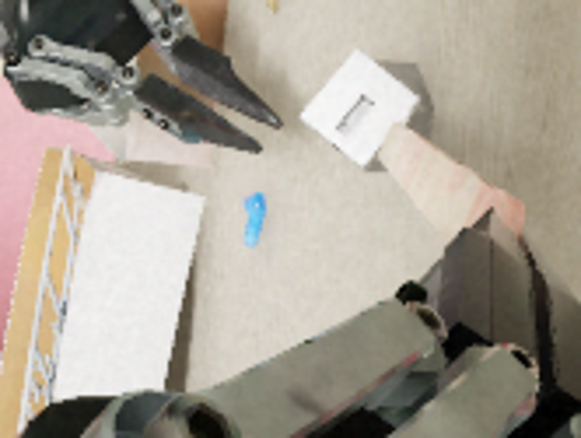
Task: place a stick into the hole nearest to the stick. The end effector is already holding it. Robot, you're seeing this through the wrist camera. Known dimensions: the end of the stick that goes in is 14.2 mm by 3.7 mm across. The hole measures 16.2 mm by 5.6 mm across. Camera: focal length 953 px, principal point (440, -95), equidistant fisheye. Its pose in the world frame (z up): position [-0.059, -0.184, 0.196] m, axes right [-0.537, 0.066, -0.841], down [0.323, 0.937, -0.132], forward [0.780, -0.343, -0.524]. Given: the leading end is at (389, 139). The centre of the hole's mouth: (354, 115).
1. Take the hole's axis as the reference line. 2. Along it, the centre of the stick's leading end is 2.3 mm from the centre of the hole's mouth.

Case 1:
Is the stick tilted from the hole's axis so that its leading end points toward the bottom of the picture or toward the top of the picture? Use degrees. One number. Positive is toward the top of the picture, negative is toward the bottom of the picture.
12
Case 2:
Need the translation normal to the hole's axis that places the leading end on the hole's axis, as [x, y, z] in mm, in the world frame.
[5.8, -9.4, 10.3]
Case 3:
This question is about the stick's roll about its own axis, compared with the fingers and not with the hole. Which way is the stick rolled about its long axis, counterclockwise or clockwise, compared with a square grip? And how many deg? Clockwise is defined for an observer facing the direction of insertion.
14° counterclockwise
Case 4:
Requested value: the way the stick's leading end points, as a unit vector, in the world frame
[0.89, -0.21, -0.40]
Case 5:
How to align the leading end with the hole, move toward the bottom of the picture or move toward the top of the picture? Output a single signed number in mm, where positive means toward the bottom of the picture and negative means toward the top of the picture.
-9
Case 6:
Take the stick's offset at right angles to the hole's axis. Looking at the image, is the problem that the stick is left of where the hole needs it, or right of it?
It's right of it.
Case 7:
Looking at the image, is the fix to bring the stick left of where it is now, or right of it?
The fix is to bring it left.
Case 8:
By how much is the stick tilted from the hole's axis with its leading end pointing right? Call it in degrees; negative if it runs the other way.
-6
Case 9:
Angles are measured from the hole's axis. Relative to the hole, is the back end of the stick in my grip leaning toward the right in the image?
Yes
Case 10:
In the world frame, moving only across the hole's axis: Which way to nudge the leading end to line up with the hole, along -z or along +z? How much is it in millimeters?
10 mm +z
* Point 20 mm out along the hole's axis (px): (352, 107)
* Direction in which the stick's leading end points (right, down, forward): [-0.15, 0.15, 0.98]
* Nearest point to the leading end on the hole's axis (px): (354, 114)
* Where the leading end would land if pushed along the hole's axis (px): (389, 140)
